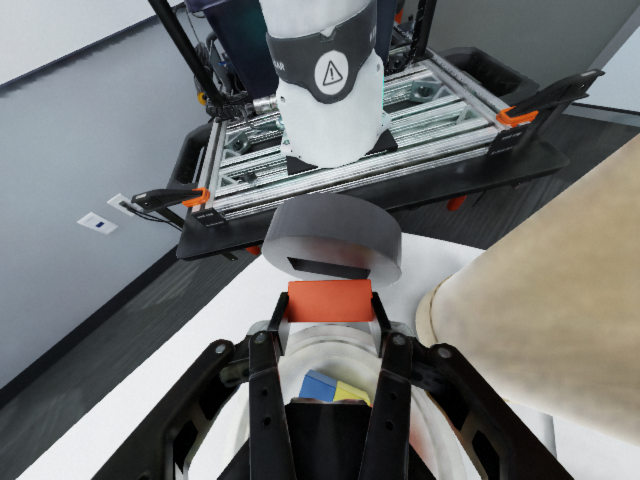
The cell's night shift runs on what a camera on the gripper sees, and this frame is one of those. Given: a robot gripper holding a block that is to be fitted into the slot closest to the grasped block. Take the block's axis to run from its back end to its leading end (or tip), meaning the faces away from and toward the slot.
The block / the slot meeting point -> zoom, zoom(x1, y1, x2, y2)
zoom(210, 190, 390, 370)
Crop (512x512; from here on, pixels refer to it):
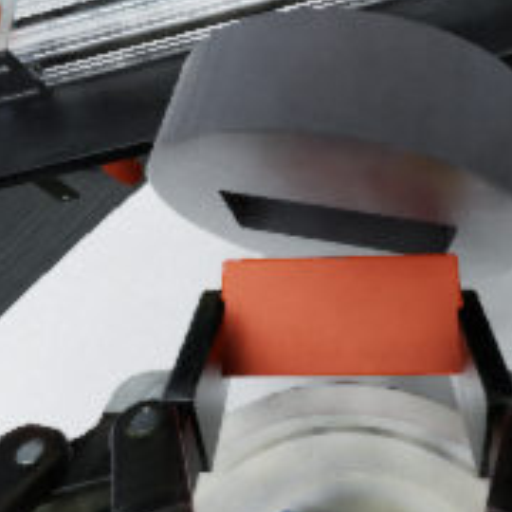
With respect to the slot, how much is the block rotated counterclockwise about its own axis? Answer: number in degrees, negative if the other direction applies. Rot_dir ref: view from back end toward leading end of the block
-1
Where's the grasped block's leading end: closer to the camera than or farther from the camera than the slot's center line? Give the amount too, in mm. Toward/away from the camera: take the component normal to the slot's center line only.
Hard to tell from this view: somewhere between 5.0 mm closer and 6.0 mm farther. I'd look again from closer, or from another side.
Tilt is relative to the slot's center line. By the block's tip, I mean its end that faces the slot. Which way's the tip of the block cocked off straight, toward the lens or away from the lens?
Toward
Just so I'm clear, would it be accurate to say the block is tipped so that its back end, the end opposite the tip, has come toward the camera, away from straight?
No
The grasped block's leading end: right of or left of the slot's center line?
right
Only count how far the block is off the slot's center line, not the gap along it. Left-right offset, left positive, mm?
-2.6 mm
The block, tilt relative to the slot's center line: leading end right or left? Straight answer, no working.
left
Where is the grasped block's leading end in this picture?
(339, 262)
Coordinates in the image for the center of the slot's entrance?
(336, 227)
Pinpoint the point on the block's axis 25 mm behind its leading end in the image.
(342, 360)
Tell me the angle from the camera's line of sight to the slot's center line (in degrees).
72°
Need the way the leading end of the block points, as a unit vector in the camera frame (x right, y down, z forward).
[-0.02, -0.94, 0.33]
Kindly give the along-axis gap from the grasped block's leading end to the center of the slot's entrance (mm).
9.1 mm
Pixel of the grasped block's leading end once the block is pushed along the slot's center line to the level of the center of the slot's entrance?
(345, 230)
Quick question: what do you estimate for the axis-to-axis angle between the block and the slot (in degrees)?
15°
